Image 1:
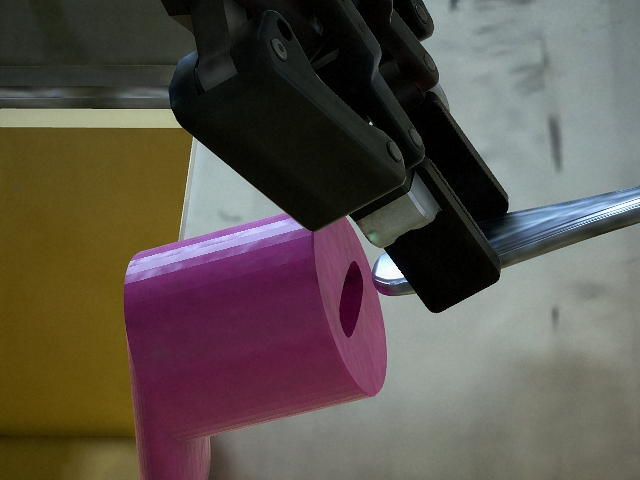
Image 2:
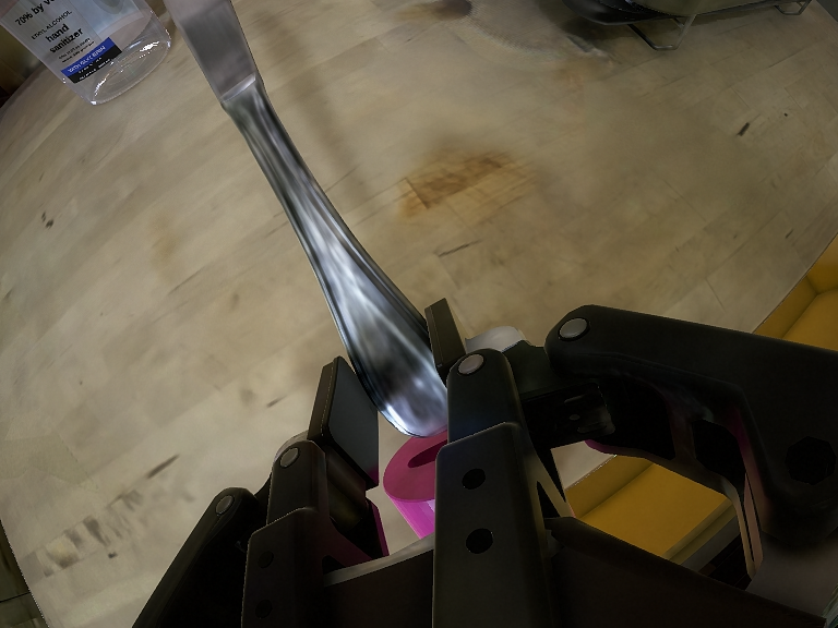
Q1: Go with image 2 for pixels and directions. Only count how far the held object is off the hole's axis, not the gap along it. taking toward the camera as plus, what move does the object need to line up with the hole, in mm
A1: -6.1 mm
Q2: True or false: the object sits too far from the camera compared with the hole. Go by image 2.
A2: False
